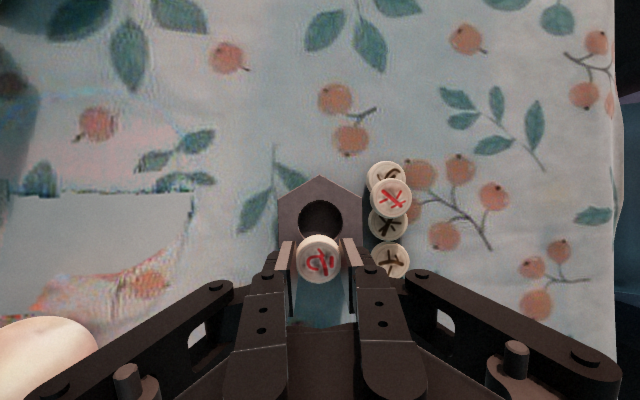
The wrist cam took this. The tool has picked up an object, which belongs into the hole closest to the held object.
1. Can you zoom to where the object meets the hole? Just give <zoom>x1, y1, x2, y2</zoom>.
<zoom>210, 140, 400, 330</zoom>
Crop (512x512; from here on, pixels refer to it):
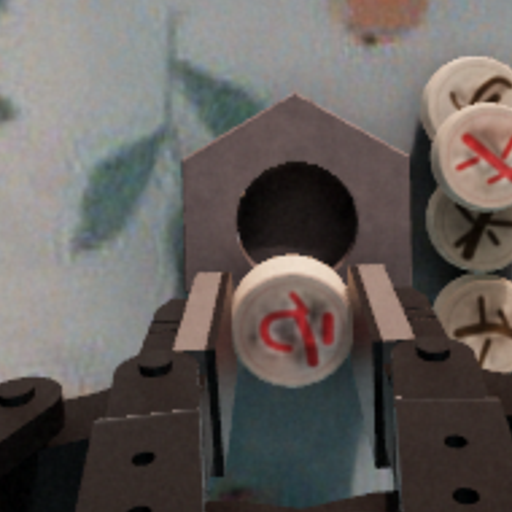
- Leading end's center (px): [291, 310]
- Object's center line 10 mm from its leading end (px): [292, 330]
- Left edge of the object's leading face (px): [232, 310]
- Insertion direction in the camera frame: [-0.01, 0.00, 1.00]
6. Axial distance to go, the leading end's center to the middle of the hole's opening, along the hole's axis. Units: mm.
Hard to tell from nearly end-on: probably 0 to 8 mm. A look from the side would settle it.
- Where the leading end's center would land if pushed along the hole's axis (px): [291, 305]
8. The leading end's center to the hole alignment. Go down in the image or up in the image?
Up
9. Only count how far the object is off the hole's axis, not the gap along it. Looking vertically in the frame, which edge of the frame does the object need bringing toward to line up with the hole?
The top edge
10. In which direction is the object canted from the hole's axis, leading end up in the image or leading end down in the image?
Up
